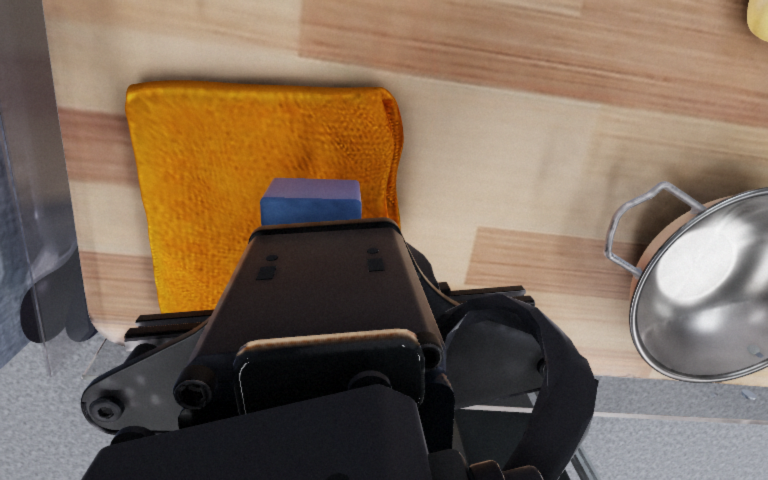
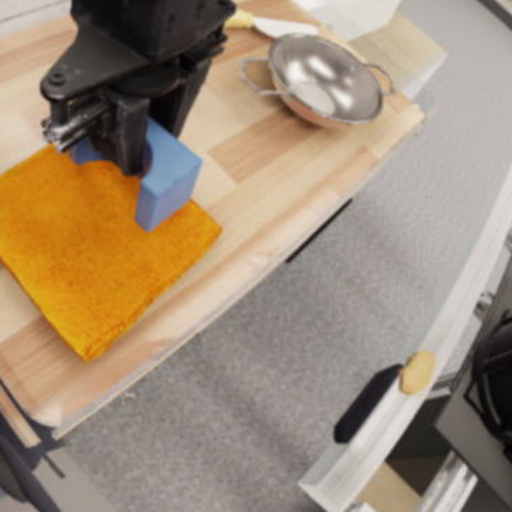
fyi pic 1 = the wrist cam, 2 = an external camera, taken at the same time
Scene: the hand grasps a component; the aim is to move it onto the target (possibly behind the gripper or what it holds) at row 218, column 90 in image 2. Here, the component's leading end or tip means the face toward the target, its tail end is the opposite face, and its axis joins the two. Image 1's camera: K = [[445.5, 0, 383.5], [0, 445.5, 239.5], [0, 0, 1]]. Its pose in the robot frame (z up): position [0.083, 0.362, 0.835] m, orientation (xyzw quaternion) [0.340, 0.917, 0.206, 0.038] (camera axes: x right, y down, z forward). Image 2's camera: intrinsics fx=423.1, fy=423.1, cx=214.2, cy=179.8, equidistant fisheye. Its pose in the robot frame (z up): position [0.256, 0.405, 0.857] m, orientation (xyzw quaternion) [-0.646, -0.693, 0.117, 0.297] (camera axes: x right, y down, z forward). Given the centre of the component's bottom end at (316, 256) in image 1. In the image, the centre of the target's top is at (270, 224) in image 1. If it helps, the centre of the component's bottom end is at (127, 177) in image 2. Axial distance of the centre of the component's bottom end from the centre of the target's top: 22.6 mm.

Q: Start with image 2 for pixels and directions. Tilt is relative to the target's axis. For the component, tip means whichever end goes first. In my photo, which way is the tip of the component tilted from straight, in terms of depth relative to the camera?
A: Toward the camera

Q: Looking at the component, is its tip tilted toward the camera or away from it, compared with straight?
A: toward
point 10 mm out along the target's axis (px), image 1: (266, 234)
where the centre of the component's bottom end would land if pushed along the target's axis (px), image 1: (320, 233)
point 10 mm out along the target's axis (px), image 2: (90, 208)

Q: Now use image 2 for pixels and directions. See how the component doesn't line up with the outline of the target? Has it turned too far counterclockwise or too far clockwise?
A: clockwise

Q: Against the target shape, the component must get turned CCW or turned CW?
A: CCW

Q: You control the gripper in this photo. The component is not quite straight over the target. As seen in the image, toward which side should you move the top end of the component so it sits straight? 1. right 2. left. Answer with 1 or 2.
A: 1

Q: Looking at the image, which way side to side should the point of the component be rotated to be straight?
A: Left

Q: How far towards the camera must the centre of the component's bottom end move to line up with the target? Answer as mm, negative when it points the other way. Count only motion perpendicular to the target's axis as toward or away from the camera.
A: +12

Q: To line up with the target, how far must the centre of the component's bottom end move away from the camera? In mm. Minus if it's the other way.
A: -12
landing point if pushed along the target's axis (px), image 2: (123, 201)
